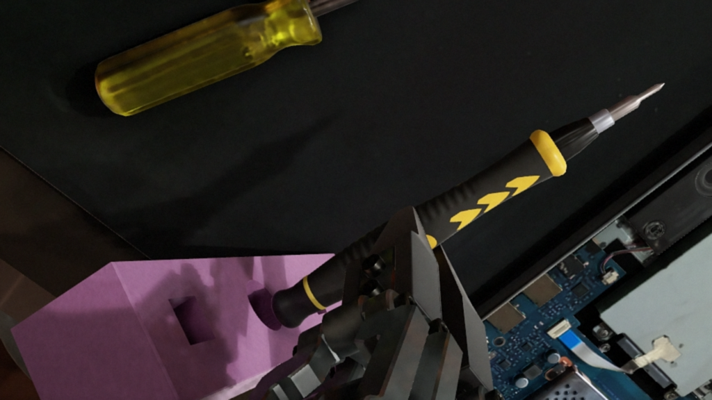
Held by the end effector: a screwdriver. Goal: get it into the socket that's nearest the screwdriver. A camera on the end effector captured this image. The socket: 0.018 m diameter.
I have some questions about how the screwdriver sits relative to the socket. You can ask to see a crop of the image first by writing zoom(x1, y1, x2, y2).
zoom(210, 240, 370, 400)
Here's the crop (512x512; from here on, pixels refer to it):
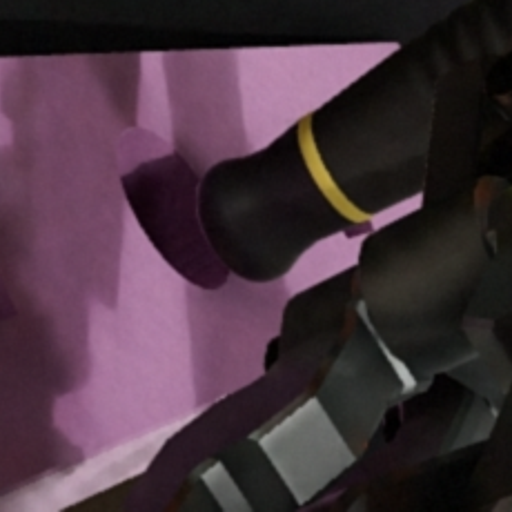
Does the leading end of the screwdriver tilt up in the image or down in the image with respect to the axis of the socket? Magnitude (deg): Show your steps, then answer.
Leading end at [223, 235]
20 mm back along its center line: [386, 137]
If it were straight, that would be at [387, 136]
The difference has a component of 0.6 px down in the image
At about 10.25 px/mm, that's 0.6 / 10.25 = 0.1 mm
Its rear end leans asin(0.1 / 20) = 0° that way
Answer: 0 degrees
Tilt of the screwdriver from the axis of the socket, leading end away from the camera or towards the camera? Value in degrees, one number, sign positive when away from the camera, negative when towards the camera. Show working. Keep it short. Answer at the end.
If it were straight, the screwdriver would be seen about 67° from end-on
It's seen about 66° from end-on
Its rear end leans 67 - 66 = 1° towards the camera, so its leading end points away from the camera
Answer: 1
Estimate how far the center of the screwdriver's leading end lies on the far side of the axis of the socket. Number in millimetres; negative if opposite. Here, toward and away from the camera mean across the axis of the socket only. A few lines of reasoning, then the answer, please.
Leading end at [223, 235], socket at [174, 207]
Gap along the axis ≈ 1.1 mm
Pushed straight in, it lands at [214, 240]
Its miss has a component of 17.6 px away from the camera
Scale that way ≈ 4.04 px/mm
Offset = 17.6 / 4.04 = 4.4 mm
Answer: 4.4
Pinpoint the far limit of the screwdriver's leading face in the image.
[243, 222]
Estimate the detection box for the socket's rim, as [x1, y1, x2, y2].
[116, 126, 230, 289]
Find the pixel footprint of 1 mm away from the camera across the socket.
4.1
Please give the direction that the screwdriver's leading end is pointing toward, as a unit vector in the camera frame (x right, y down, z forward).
[-0.82, 0.52, 0.23]
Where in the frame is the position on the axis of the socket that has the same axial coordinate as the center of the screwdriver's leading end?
[183, 201]
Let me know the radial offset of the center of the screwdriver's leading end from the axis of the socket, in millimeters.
6.6 mm
